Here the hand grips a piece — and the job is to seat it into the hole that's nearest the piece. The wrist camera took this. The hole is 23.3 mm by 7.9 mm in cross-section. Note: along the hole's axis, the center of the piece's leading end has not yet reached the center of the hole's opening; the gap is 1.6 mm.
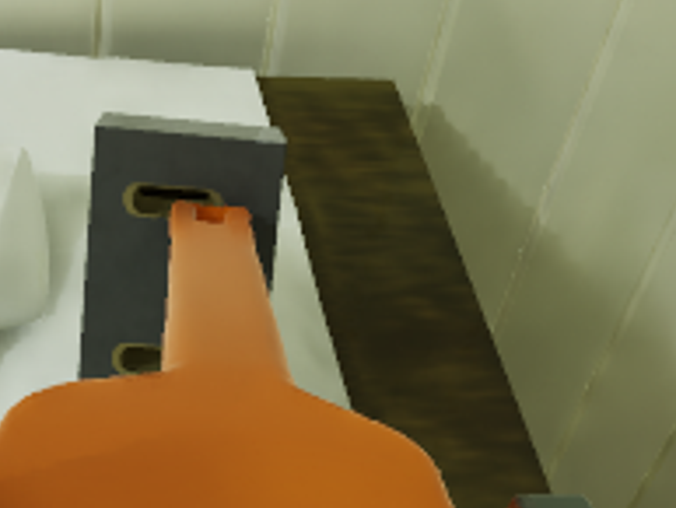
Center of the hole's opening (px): (173, 202)
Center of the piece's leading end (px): (210, 214)
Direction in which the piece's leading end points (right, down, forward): [-0.03, -0.24, 0.97]
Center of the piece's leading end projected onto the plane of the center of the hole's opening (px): (210, 213)
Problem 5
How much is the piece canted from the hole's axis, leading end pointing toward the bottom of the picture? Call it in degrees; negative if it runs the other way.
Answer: 1
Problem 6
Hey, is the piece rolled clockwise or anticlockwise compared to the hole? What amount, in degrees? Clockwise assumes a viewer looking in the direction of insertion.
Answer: Clockwise, 1°
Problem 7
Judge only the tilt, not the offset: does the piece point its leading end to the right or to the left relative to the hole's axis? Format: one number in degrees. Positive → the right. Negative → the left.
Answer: 0
